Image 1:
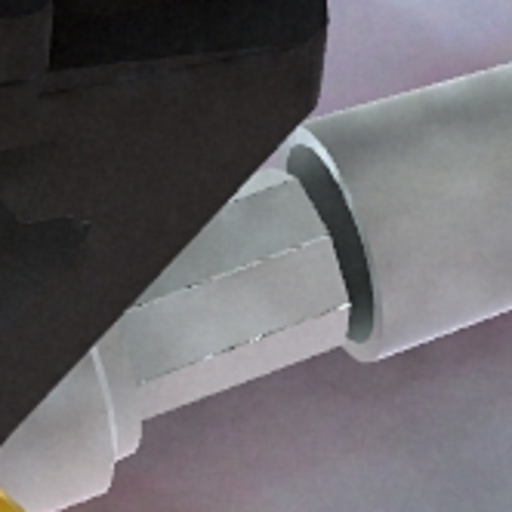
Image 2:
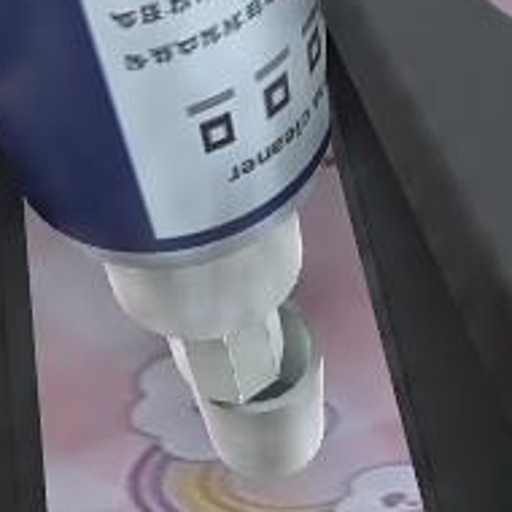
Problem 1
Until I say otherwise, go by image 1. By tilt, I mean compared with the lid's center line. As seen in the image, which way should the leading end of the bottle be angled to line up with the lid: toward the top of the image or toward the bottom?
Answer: bottom
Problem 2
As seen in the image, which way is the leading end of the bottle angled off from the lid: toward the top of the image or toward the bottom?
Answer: top
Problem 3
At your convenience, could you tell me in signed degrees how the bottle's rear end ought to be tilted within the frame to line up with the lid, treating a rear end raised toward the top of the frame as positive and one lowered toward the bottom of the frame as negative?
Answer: +2°
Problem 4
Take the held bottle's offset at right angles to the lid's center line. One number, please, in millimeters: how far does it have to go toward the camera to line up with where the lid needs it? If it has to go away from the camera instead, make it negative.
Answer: -3.5 mm
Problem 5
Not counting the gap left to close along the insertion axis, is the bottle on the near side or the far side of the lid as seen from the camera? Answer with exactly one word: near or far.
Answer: near
